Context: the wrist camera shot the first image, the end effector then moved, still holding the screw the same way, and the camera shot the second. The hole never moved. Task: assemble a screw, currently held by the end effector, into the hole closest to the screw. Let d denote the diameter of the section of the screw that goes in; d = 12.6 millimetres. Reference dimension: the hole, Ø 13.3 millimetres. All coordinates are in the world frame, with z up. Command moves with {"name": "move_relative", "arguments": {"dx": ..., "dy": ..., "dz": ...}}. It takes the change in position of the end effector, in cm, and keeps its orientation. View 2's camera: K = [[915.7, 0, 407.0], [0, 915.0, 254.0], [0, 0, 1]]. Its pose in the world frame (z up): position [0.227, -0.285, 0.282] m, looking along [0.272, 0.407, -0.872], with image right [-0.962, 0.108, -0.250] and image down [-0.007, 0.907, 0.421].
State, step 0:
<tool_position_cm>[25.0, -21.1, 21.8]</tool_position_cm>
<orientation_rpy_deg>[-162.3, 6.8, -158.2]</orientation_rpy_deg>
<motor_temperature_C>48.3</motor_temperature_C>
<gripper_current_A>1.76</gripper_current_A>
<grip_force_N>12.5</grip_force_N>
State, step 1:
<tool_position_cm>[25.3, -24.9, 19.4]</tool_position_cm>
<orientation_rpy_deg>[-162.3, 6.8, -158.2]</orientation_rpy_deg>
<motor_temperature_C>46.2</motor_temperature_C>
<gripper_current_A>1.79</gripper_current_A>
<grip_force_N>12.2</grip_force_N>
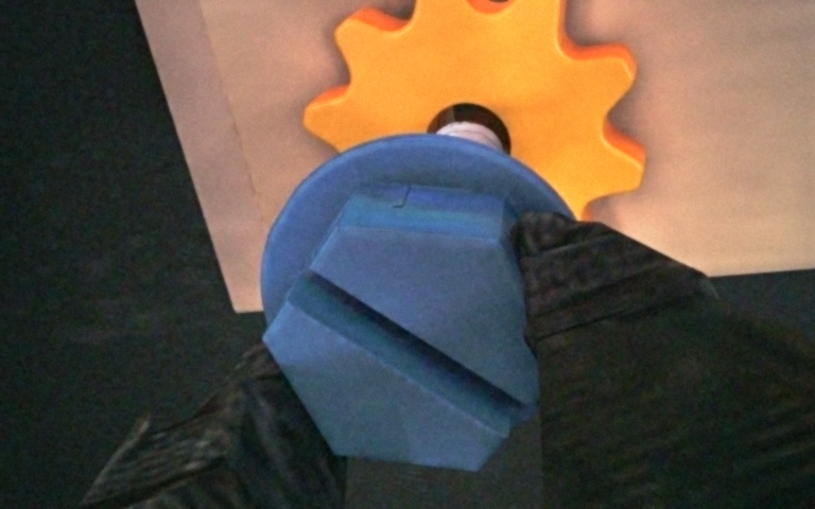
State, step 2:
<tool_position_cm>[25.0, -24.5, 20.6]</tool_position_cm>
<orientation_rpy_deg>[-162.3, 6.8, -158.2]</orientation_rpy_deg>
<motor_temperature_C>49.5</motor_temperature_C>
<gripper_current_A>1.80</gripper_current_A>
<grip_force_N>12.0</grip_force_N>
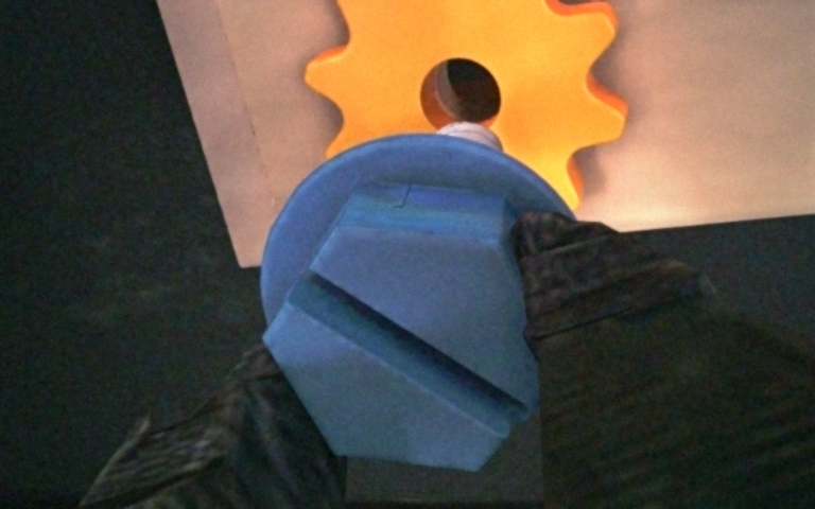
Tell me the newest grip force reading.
12.0 N
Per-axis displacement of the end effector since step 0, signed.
[0.0, -3.4, -1.2]
